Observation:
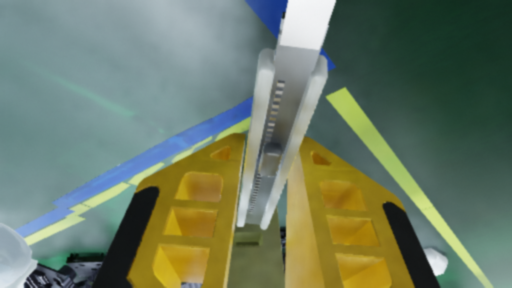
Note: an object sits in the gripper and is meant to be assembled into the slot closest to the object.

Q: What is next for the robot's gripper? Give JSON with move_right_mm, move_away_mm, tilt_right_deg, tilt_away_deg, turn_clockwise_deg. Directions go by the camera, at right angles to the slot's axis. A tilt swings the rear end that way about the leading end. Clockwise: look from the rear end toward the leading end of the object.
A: {"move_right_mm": 0.3, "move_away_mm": 0.1, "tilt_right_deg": 0, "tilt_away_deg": 6, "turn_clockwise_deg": -8}

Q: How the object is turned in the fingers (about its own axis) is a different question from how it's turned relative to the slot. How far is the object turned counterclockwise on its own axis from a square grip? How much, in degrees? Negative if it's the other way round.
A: -2
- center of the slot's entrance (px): (248, 238)
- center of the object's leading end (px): (252, 222)
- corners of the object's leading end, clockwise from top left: (237, 213), (267, 217), (267, 230), (236, 227)
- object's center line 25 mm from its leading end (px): (256, 204)
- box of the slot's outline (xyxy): [233, 231, 263, 246]
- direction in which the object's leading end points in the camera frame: [-0.09, 0.49, 0.87]
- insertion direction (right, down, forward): [-0.11, 0.58, 0.81]
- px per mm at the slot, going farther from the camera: 1.7
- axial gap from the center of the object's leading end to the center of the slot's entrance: 23.2 mm
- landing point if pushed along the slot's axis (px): (247, 238)
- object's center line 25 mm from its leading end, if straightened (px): (258, 199)
